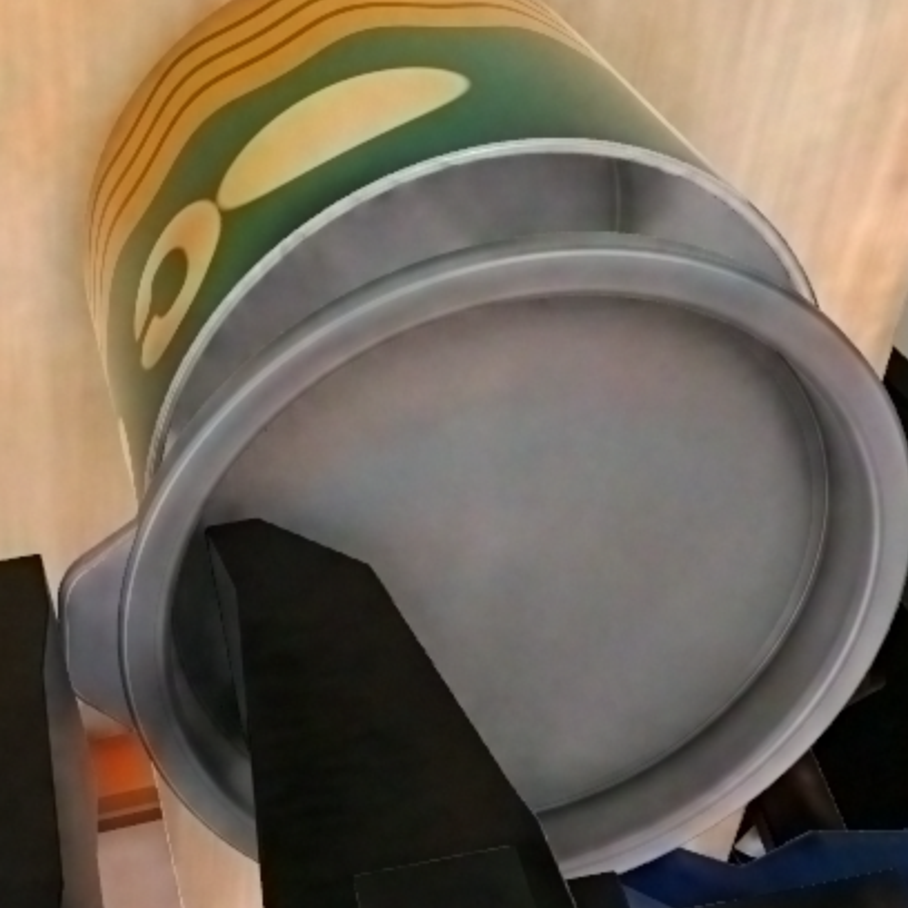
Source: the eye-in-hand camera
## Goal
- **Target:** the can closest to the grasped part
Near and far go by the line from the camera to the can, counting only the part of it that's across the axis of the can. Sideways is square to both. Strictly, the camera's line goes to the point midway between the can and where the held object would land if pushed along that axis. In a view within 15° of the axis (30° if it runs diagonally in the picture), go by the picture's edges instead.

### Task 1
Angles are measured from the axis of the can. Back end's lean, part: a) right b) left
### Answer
b
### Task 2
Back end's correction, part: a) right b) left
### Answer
a
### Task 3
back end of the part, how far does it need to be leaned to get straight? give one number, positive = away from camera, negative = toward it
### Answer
+3°
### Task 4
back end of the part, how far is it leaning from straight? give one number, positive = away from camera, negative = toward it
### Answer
-3°
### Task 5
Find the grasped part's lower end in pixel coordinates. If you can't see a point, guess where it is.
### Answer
(500, 564)
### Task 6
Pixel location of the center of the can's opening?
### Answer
(496, 481)
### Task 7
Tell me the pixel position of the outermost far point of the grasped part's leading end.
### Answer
(613, 771)
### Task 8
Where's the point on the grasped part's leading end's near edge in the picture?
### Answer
(355, 298)
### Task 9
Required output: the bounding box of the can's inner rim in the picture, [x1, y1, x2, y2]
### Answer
[158, 155, 816, 735]
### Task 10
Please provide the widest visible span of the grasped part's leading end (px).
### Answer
682
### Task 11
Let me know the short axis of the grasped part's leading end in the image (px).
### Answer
533
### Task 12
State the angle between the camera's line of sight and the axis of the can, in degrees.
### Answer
38
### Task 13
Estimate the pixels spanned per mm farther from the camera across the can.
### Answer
8.6
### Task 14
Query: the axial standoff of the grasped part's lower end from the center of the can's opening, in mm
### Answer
10
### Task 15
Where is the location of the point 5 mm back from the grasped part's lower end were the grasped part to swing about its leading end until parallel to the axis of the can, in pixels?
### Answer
(518, 599)
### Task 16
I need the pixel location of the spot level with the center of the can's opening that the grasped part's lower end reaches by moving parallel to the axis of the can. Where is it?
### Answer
(467, 501)
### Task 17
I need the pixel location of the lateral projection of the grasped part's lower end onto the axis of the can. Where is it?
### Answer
(531, 544)
